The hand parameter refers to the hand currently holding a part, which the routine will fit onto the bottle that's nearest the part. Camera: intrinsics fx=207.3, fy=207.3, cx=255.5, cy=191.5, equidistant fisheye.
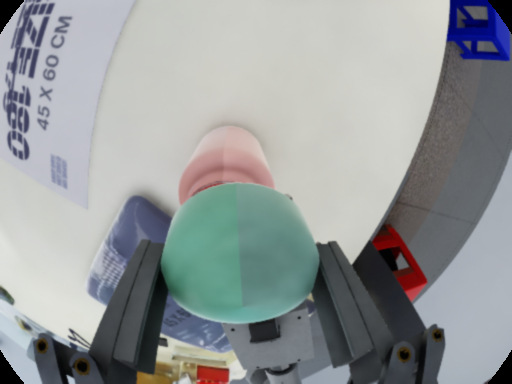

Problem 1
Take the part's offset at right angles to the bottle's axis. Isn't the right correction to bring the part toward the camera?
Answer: No
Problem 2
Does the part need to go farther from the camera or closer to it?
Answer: Farther from the camera, by 6.7 mm.
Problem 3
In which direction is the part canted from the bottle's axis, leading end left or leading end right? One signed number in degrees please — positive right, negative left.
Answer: 0
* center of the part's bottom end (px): [239, 239]
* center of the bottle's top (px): [225, 214]
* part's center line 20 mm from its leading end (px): [240, 268]
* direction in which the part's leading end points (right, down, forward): [-0.10, -0.49, 0.87]
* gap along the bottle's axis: 32.8 mm
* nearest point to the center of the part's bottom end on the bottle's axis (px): [223, 248]
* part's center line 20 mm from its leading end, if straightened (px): [240, 268]
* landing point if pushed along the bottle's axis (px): [237, 206]
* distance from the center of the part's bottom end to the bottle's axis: 10.7 mm
